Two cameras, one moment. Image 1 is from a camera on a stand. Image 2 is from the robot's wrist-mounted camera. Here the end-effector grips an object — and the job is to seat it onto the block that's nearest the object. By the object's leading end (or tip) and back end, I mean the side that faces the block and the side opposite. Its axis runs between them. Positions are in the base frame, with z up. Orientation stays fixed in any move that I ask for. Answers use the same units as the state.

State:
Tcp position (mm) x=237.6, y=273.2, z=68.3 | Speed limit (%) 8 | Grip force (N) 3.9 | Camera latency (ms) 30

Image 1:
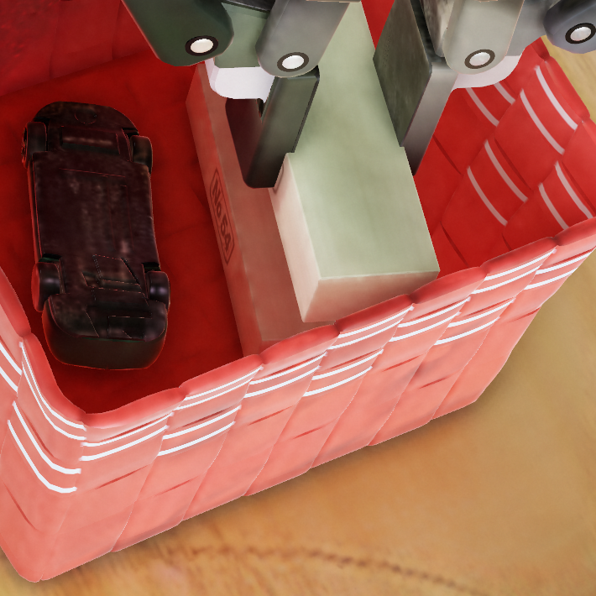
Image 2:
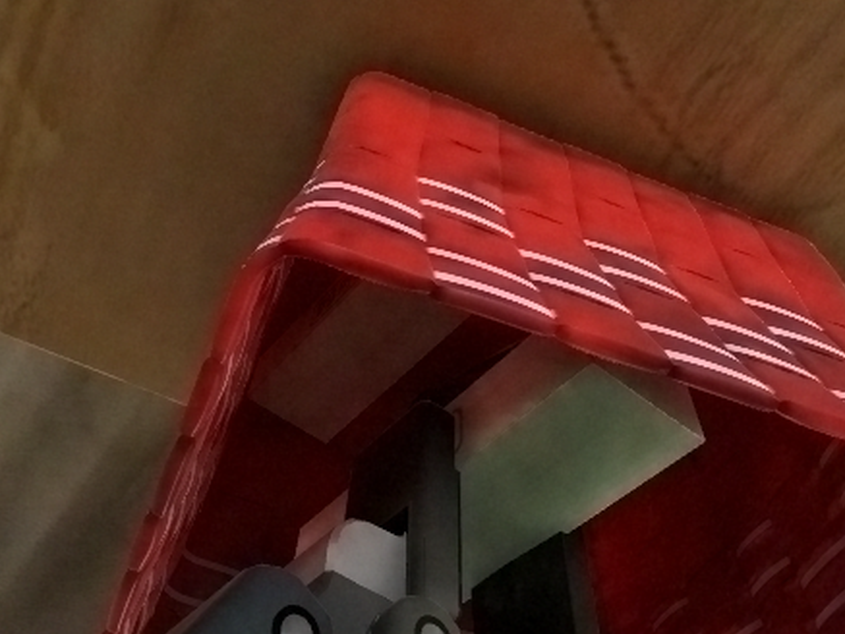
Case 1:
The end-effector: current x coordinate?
237.6
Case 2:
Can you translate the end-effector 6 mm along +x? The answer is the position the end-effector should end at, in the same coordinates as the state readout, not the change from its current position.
x=243.6, y=273.2, z=68.3
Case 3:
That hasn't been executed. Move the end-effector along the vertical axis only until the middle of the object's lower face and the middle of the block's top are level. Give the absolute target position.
x=237.6, y=273.2, z=20.4
